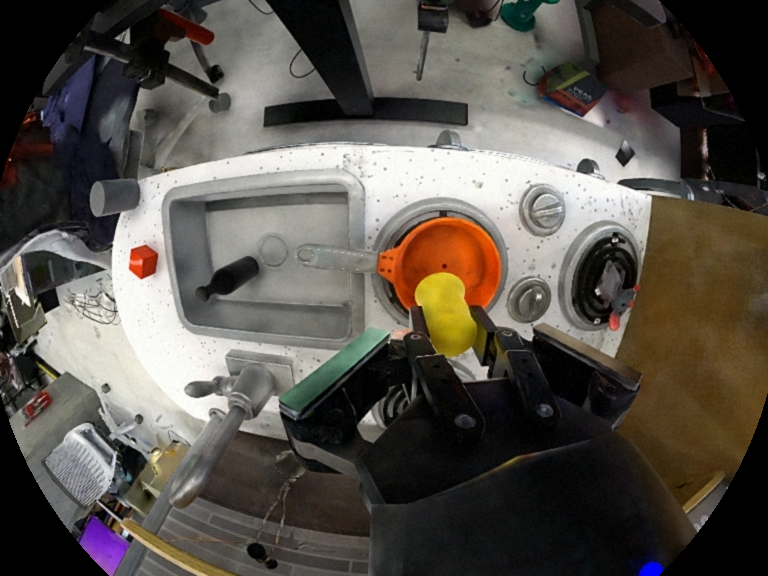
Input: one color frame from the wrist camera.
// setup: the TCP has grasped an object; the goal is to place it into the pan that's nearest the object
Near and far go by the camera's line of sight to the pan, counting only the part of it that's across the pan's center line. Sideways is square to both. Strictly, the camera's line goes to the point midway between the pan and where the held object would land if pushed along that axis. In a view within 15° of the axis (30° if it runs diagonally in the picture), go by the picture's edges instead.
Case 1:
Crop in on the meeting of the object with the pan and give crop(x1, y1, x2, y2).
crop(300, 140, 530, 370)
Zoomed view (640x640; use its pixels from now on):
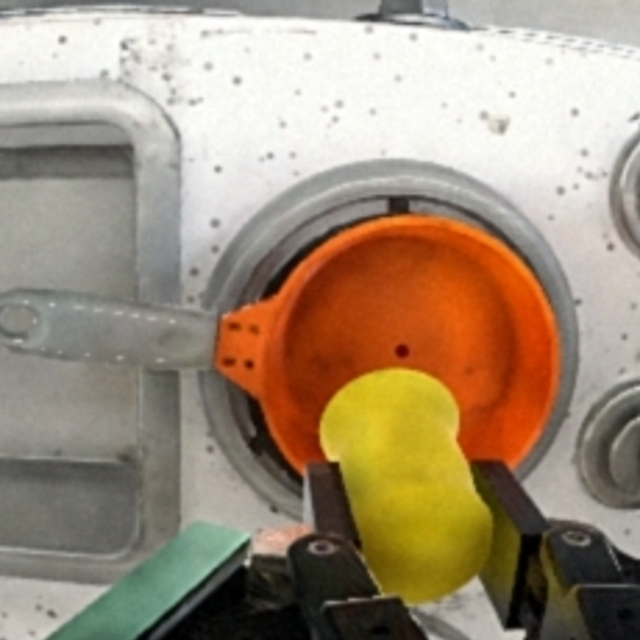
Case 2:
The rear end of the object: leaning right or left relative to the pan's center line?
Left
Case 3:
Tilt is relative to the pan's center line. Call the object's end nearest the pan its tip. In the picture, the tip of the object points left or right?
right
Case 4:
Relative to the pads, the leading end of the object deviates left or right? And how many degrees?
0°
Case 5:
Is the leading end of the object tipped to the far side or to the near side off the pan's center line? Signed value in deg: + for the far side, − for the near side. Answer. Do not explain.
-15
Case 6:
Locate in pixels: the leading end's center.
(389, 427)
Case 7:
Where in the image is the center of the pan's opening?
(413, 372)
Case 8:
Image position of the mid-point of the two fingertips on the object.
(401, 499)
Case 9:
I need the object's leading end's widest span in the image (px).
141
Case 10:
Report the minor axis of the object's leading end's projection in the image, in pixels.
112
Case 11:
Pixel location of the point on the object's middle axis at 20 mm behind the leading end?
(402, 481)
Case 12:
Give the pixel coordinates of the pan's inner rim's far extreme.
(473, 487)
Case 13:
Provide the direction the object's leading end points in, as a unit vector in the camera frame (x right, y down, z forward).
[0.02, -0.58, 0.81]
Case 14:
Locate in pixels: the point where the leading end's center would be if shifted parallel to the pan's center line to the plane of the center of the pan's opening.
(371, 386)
